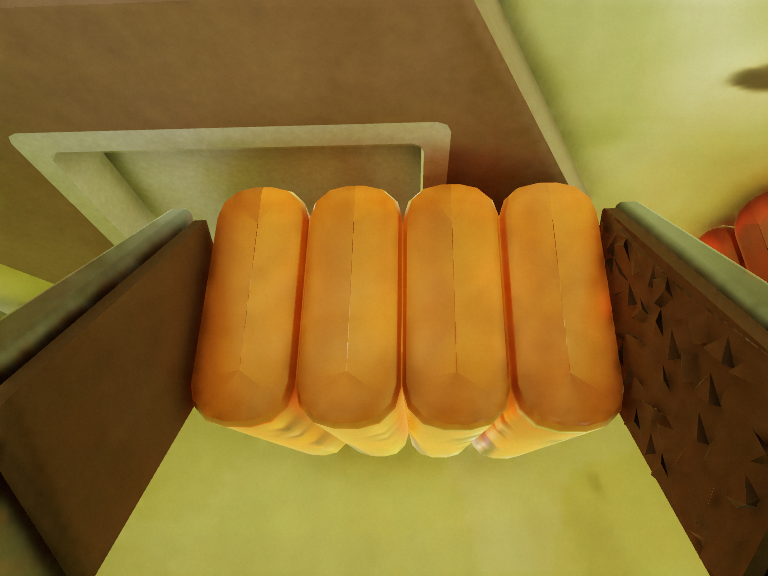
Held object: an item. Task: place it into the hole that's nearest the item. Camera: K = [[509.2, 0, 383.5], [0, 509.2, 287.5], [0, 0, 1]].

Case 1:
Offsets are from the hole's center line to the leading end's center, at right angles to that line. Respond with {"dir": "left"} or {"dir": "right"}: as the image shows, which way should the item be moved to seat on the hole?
{"dir": "left"}
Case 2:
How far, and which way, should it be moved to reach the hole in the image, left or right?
30.1 mm left
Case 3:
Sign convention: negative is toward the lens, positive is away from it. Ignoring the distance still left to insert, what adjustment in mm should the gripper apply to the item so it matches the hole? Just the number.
8.7
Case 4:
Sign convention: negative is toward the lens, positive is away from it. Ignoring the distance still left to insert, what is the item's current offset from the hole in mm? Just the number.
-8.7
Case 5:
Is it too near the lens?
Yes
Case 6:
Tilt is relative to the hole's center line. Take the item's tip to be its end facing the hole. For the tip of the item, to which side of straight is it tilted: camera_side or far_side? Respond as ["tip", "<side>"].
["tip", "camera_side"]
